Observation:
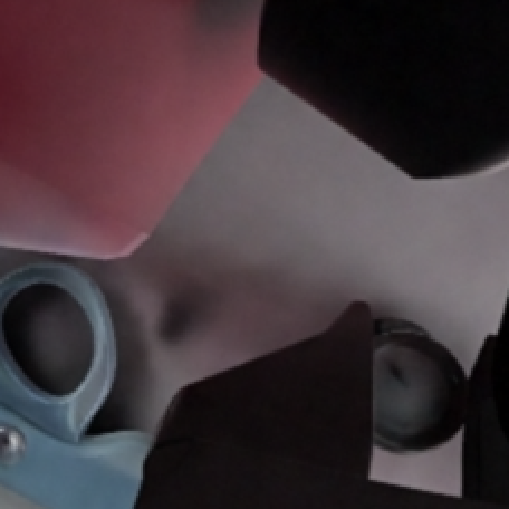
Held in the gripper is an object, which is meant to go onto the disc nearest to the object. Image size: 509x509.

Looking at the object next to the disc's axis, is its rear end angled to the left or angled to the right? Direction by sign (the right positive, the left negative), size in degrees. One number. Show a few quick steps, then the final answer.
Leading end at (405, 393)
10 mm back along its center line: (418, 378)
If it were straight, that would be at (418, 402)
The difference has a component of 0.7 px to the right
At about 4.92 px/mm, that's 0.7 / 4.92 = 0.1 mm
Its rear end leans asin(0.1 / 10) = 1° that way, so its leading end points to the left
So: 1
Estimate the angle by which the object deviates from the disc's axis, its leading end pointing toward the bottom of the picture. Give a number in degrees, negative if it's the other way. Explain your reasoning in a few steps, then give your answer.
Leading end at (405, 393)
10 mm back along its center line: (418, 378)
If it were straight, that would be at (418, 402)
The difference has a component of 23.4 px toward the top of the picture
At about 5.01 px/mm, that's 23.4 / 5.01 = 4.7 mm
Its rear end leans asin(4.7 / 10) = 28° that way, so its leading end points toward the bottom of the picture
So: 28
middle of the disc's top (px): (389, 382)
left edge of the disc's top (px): (326, 384)
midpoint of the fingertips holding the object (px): (419, 343)
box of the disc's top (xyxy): [327, 319, 449, 443]
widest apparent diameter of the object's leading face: 127 px
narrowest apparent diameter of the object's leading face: 116 px
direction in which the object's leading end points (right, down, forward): [-0.26, 0.48, 0.84]
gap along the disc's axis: 15.6 mm
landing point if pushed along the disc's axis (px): (388, 382)
